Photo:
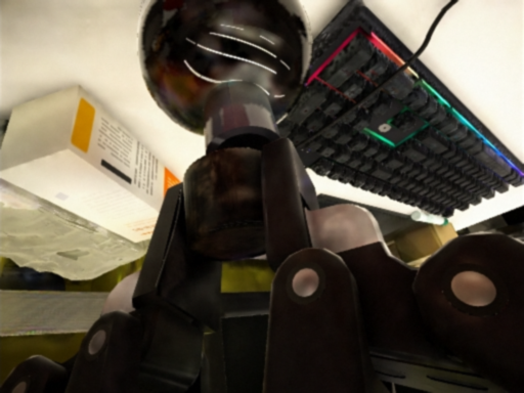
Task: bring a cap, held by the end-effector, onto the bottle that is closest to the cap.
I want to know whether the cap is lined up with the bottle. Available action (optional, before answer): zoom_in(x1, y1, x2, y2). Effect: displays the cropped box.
zoom_in(120, 60, 330, 270)
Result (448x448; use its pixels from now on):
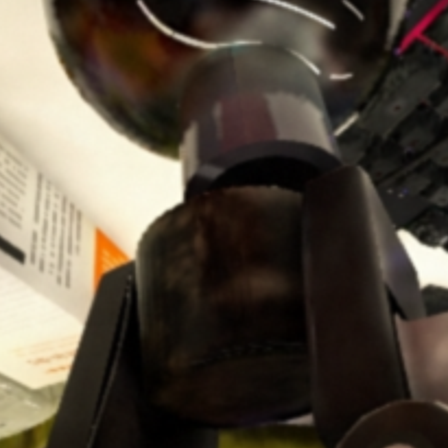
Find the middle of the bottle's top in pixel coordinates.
(266, 198)
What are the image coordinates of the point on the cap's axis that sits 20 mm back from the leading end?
(260, 391)
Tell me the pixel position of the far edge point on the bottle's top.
(272, 243)
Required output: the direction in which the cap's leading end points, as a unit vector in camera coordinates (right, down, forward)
[-0.17, -0.86, 0.48]
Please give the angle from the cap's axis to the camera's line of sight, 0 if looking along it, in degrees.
56.5°
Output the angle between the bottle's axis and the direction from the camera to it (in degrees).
53.2°
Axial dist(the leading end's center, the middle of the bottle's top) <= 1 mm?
No
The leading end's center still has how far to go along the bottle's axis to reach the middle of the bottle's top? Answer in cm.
0.6 cm
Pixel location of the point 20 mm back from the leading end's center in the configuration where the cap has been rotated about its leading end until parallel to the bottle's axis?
(260, 392)
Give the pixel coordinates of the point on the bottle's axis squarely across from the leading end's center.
(273, 234)
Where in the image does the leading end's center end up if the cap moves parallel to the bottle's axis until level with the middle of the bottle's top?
(234, 214)
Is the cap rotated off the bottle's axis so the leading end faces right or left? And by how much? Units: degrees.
Left, 0.1°
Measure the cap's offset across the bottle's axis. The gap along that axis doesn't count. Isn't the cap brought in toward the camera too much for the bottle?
No
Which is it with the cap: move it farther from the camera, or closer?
Move it closer to the camera, 3 mm.
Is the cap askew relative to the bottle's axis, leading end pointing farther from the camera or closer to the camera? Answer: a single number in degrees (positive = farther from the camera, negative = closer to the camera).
0.9
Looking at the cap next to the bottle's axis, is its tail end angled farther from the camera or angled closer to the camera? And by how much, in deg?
Closer, 0.9°
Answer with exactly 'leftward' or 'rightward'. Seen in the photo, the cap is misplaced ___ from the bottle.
leftward
